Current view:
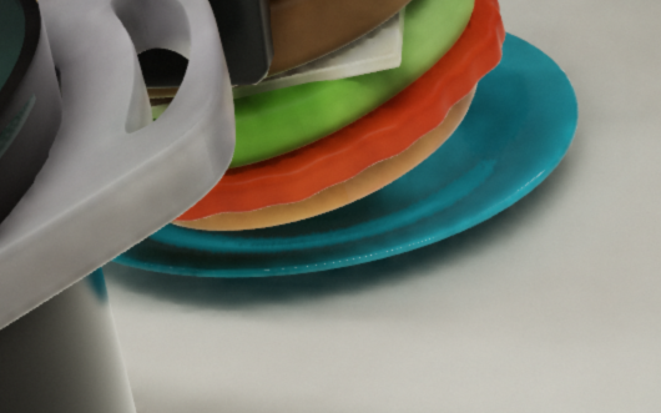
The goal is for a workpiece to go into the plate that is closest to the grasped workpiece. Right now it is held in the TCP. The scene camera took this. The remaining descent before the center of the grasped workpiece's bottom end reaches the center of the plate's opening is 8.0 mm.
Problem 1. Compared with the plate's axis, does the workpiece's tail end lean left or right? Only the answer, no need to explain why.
Left
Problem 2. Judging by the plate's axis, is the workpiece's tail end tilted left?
Yes
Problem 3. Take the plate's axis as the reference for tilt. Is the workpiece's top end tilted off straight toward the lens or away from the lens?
Toward the lens, 4 degrees.
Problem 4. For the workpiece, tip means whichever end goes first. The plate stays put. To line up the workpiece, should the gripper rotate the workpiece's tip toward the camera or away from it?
Rotate the tip 4° toward the camera.
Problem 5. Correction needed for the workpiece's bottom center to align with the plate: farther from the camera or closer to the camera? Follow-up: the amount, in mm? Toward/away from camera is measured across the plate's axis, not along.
16.4 mm farther
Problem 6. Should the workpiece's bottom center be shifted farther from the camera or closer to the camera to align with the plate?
Farther
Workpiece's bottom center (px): (301, 133)
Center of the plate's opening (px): (304, 133)
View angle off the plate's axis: 64°
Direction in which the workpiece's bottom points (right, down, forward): [0.30, 0.80, 0.53]
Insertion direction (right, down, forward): [0.18, 0.86, 0.48]
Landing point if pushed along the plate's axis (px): (309, 174)
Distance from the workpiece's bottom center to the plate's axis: 16.4 mm
